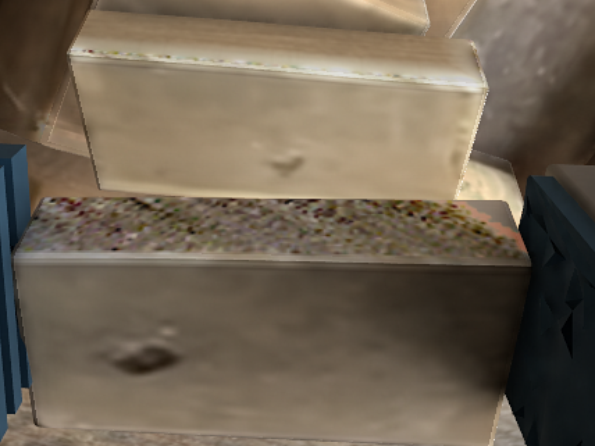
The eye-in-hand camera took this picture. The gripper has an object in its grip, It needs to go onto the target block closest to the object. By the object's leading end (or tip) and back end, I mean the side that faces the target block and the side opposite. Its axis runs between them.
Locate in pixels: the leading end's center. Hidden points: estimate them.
[263, 283]

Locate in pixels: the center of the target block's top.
[271, 140]

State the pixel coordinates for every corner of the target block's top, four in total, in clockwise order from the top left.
[66, 53], [492, 79], [457, 218], [84, 193]

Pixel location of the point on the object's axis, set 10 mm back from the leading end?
[257, 353]

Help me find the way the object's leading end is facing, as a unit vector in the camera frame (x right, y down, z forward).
[0.07, -0.51, 0.86]

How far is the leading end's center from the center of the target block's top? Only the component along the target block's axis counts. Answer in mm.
26 mm

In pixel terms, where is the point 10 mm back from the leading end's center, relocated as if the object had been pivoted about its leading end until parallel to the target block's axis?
[258, 361]

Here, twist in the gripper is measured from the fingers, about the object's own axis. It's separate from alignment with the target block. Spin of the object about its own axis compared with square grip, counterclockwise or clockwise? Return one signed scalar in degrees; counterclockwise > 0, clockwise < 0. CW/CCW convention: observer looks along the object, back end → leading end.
2

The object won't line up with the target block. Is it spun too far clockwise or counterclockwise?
It's spun 3° too far counterclockwise.

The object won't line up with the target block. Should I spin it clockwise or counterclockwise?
Spin it 3° clockwise.

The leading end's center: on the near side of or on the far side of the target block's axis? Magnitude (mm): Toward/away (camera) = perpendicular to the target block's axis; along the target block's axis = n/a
near side, 1 mm

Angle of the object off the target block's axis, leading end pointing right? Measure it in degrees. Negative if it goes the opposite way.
1

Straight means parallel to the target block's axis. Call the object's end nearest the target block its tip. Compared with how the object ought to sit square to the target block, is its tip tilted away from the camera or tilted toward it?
Away from the camera
